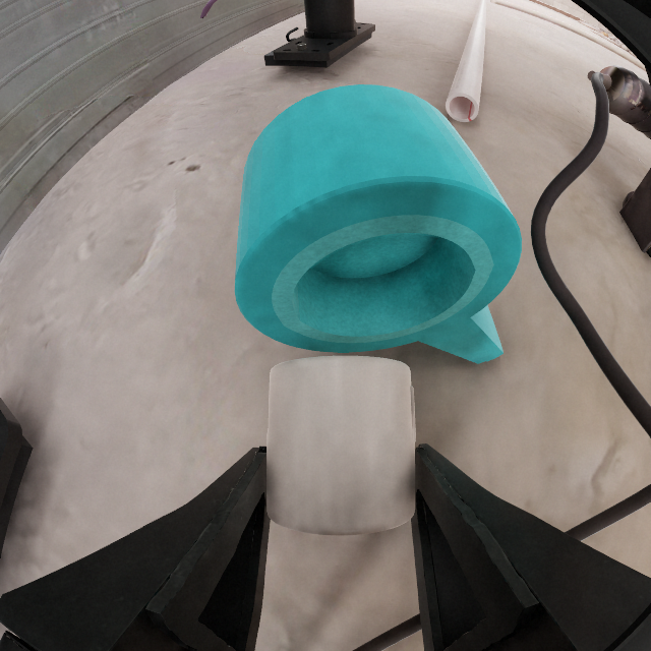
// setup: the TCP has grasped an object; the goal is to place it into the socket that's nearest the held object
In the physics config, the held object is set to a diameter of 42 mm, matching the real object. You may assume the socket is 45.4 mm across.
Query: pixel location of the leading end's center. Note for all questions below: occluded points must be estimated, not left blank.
[340, 370]
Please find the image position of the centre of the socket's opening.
[385, 296]
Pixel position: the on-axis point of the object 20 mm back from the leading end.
[340, 438]
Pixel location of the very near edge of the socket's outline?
[384, 234]
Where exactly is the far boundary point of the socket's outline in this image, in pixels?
[385, 334]
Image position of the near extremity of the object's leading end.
[329, 354]
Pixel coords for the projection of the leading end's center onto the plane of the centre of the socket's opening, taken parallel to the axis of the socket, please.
[336, 342]
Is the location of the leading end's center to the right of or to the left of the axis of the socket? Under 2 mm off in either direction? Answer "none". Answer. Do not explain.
Left
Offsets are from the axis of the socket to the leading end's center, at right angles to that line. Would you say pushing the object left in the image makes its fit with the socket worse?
Yes
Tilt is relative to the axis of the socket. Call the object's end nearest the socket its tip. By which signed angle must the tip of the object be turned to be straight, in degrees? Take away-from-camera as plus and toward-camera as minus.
+7°
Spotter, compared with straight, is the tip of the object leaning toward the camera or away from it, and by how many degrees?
Toward the camera, 7°
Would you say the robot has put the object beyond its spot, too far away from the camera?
Yes
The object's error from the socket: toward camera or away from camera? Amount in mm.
Away from camera, 23 mm.
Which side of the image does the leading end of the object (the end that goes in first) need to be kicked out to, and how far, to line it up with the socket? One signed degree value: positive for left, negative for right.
7°
